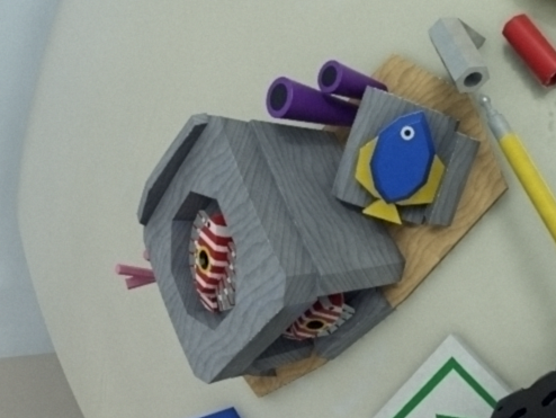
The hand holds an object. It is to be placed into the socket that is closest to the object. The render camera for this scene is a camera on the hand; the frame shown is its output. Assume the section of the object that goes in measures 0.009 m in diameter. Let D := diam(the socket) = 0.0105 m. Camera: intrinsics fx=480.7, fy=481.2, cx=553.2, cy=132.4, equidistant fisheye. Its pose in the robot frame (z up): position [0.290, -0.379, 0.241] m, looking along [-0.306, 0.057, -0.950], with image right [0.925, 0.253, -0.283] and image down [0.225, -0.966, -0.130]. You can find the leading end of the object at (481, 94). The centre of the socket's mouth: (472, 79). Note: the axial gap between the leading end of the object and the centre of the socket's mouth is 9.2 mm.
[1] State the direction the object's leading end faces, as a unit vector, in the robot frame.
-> [-0.76, 0.62, -0.20]
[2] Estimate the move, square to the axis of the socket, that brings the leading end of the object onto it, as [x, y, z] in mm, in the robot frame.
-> [0.2, 0.9, 1.9]
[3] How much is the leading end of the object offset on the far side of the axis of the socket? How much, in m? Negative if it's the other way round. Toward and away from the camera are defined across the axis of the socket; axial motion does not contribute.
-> 0.0021
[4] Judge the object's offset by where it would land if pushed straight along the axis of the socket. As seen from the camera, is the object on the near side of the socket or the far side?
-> far
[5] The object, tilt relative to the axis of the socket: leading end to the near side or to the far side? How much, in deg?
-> Near side, 0.7°
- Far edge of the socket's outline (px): (476, 85)
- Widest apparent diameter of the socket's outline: 21 px
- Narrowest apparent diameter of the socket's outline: 13 px
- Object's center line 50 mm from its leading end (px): (527, 173)
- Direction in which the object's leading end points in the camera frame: [-0.49, -0.74, 0.46]
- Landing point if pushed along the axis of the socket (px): (473, 82)
